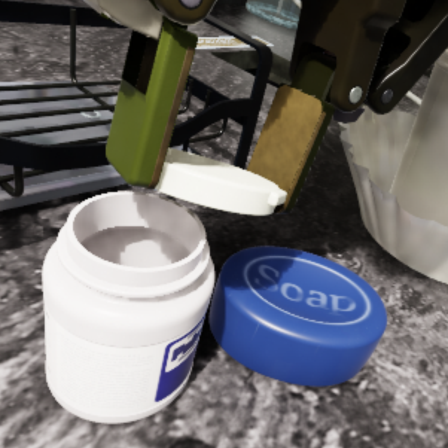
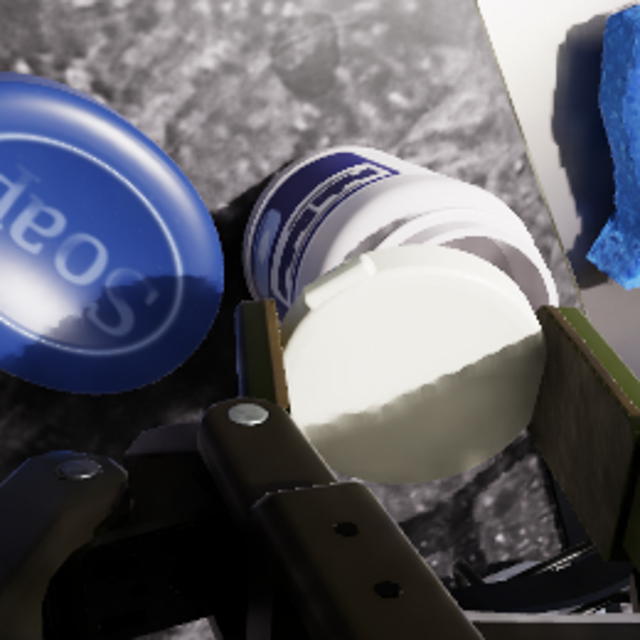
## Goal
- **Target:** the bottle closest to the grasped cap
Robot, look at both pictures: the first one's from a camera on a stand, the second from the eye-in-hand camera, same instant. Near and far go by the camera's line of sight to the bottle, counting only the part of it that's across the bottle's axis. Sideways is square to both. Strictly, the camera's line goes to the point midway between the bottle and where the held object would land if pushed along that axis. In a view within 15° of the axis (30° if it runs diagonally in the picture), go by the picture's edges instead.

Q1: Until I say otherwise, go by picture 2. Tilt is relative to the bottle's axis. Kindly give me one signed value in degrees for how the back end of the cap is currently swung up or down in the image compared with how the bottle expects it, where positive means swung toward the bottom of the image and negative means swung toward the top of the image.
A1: +22°
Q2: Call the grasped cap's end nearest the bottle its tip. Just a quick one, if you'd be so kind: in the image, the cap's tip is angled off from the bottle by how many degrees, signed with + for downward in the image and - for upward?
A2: -22°
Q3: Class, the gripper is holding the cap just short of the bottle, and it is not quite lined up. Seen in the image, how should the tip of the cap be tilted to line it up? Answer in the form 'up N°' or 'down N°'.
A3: down 22°
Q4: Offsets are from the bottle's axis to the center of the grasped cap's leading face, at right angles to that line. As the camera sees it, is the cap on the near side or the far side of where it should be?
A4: the near side
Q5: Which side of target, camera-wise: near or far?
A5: Near.
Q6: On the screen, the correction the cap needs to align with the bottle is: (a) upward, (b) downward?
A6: (a) upward
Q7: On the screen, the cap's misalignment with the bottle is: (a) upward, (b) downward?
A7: (b) downward
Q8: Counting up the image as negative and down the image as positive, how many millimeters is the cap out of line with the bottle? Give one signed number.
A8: +10 mm
